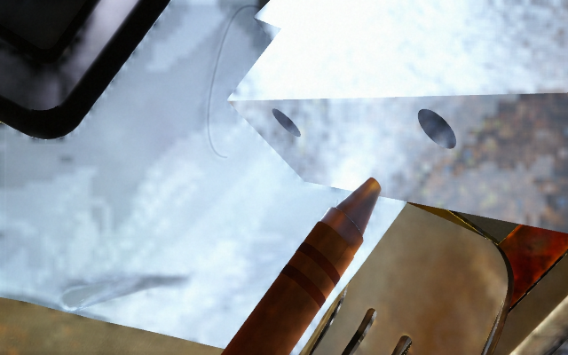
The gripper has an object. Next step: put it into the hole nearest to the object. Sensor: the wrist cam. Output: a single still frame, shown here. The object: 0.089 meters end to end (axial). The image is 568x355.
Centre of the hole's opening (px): (437, 129)
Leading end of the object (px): (376, 183)
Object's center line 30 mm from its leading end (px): (288, 309)
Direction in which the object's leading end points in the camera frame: [0.58, -0.73, 0.36]
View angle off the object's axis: 63°
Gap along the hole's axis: 23.8 mm
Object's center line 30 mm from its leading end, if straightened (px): (295, 316)
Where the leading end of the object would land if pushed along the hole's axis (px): (429, 94)
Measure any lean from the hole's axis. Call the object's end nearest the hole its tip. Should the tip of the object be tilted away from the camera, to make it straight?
No
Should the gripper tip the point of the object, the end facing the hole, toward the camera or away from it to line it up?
Toward the camera
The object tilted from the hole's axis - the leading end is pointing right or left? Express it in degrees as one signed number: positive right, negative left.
3
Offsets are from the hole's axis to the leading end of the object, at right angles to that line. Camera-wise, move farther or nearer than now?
Farther
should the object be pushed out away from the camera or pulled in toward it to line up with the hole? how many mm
pushed out away from the camera, 11.0 mm
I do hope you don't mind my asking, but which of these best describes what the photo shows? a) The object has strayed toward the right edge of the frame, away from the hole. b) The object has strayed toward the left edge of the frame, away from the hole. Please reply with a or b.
b
